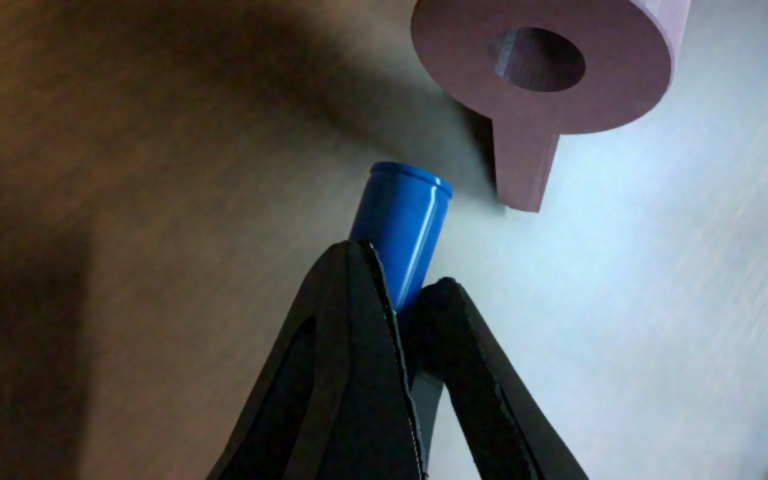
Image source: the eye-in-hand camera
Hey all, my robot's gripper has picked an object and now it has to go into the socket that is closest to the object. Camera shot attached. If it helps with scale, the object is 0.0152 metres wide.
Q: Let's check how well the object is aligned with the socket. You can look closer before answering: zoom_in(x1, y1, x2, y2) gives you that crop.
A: zoom_in(220, 0, 660, 440)
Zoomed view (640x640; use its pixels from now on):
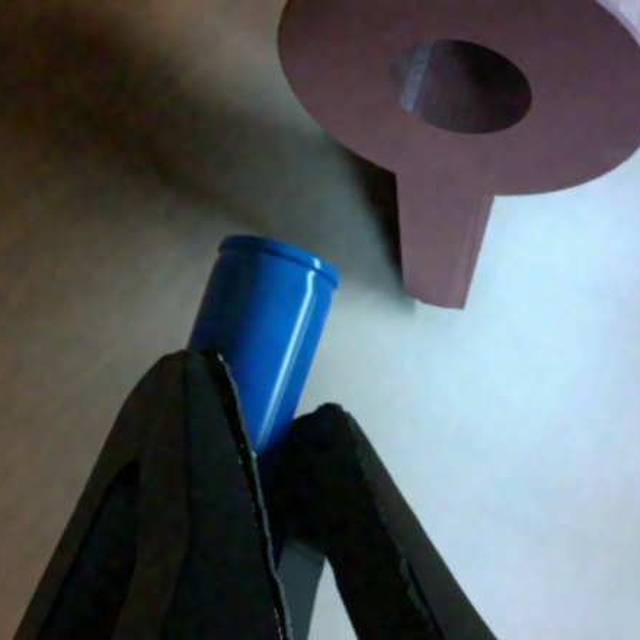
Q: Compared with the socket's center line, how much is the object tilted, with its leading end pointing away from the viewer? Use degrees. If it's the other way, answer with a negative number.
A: -10
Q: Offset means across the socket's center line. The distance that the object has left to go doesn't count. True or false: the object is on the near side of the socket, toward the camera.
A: True
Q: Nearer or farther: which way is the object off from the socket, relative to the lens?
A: Nearer
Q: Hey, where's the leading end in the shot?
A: [280, 260]
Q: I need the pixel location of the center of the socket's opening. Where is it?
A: [458, 89]
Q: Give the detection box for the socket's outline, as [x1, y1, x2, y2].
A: [386, 39, 531, 134]
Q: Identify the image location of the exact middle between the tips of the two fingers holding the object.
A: [237, 383]
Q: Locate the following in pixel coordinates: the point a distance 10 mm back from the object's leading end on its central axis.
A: [254, 337]
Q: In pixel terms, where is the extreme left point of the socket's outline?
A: [388, 67]
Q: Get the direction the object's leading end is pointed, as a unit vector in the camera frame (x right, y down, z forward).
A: [0.31, -0.94, 0.17]
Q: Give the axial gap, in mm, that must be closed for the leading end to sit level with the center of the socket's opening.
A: 35.7 mm
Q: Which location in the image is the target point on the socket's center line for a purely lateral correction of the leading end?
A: [388, 317]
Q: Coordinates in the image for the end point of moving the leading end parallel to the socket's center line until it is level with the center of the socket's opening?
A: [361, 29]
